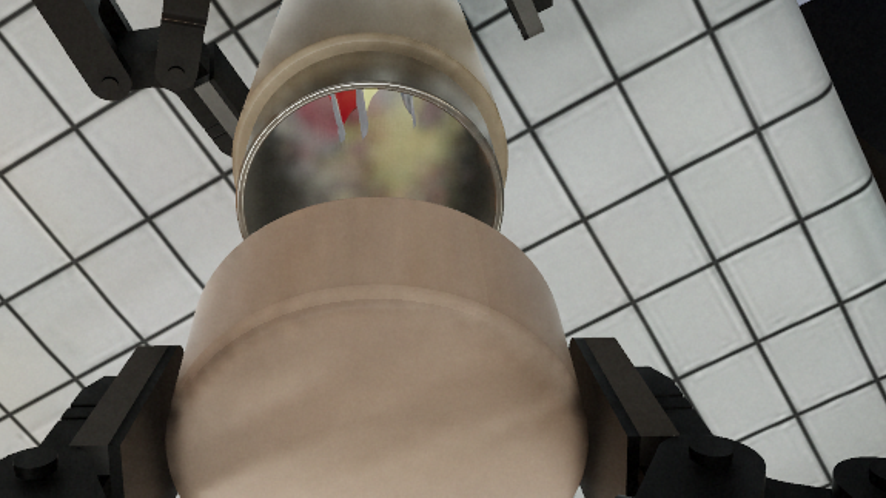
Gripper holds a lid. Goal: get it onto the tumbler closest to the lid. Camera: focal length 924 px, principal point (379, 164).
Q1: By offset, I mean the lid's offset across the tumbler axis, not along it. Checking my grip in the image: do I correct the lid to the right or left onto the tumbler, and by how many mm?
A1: Left, 1.2 mm

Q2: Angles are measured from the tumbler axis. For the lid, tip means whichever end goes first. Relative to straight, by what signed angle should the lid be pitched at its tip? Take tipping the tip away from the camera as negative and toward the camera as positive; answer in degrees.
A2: -5.7°

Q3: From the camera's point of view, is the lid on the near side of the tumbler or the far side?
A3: The far side.
